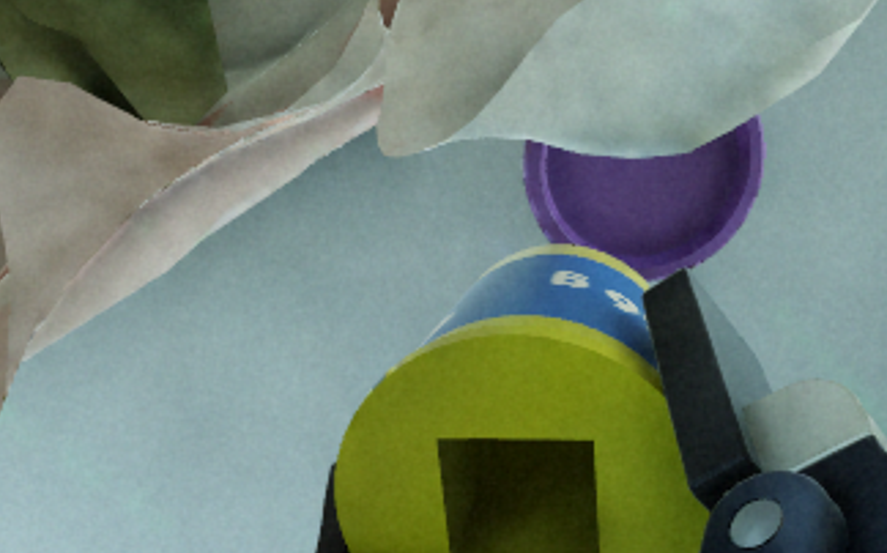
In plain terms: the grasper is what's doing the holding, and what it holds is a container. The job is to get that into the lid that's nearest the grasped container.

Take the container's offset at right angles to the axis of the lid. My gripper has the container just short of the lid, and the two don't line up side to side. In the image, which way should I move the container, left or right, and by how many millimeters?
Right, 21.5 mm

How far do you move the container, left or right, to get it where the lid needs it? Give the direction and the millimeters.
21.5 mm right

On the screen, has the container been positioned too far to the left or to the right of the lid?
It has been positioned too far to the left.

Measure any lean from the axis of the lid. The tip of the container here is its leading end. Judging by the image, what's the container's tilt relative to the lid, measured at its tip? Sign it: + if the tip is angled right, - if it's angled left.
12°

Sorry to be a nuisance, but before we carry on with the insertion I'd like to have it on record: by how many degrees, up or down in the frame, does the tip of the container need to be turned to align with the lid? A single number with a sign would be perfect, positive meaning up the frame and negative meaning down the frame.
-5°

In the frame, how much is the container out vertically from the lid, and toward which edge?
25.2 mm, toward the bottom edge

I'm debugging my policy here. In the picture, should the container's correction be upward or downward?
Upward
